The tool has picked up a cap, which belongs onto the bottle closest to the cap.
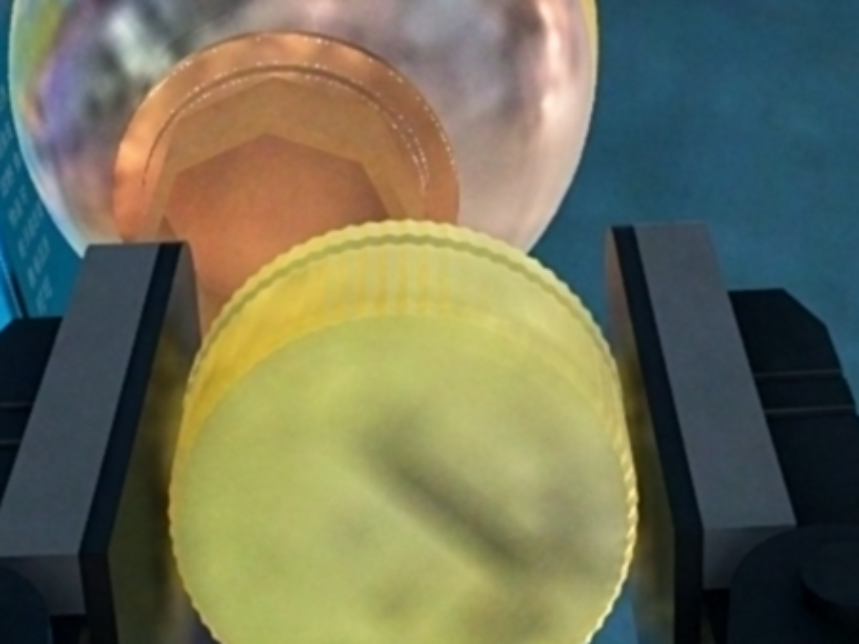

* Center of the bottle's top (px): (276, 252)
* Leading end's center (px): (405, 425)
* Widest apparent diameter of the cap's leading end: 440 px
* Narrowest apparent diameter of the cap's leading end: 401 px
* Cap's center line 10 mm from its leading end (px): (401, 495)
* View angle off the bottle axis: 25°
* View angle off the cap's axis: 26°
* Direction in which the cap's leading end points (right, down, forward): [-0.02, -0.25, 0.97]
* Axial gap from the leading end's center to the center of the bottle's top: 35.4 mm
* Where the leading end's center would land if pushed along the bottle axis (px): (414, 219)

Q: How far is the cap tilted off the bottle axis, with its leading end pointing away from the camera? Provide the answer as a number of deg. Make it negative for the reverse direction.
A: 3

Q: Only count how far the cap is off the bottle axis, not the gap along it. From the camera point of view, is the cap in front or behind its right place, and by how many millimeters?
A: In front, 4.5 mm
